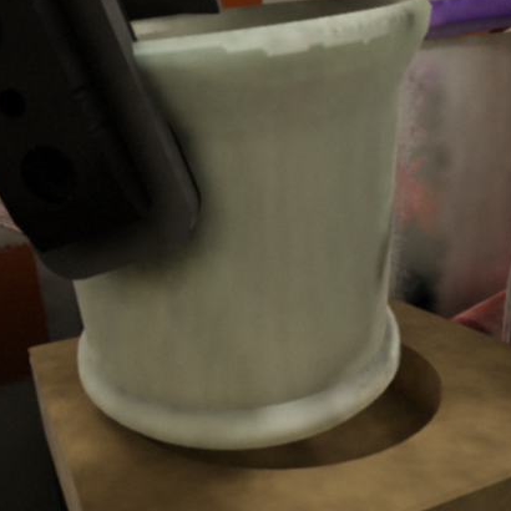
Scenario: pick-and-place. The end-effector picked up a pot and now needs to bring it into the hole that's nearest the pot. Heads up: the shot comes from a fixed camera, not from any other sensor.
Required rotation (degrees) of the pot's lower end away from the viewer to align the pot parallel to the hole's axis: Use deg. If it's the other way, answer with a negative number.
-10

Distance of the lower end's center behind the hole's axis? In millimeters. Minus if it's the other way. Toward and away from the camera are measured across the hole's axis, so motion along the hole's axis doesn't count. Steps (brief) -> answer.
Lower end at (235, 344), hole at (272, 376)
Gap along the axis ≈ 7.4 mm
Pushed straight in, it lands at (237, 377)
Its miss has a component of 1.3 px away from the viewer
Scale that way ≈ 2.11 px/mm
Offset = 1.3 / 2.11 = 0.6 mm
So: 0.6

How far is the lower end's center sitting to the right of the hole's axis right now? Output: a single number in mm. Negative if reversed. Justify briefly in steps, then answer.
Lower end at (235, 344), hole at (272, 376)
Gap along the axis ≈ 7.4 mm
Pushed straight in, it lands at (237, 377)
Its miss has a component of 35.1 px to the left
Scale that way ≈ 4.77 px/mm
Offset = 35.1 / 4.77 = 7.4 mm
So: -7.4
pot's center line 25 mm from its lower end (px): (225, 233)
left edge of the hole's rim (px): (118, 384)
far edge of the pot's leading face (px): (233, 275)
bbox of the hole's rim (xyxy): [117, 320, 442, 469]
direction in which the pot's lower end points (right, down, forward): [0.11, 0.86, 0.49]
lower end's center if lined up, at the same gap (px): (271, 343)
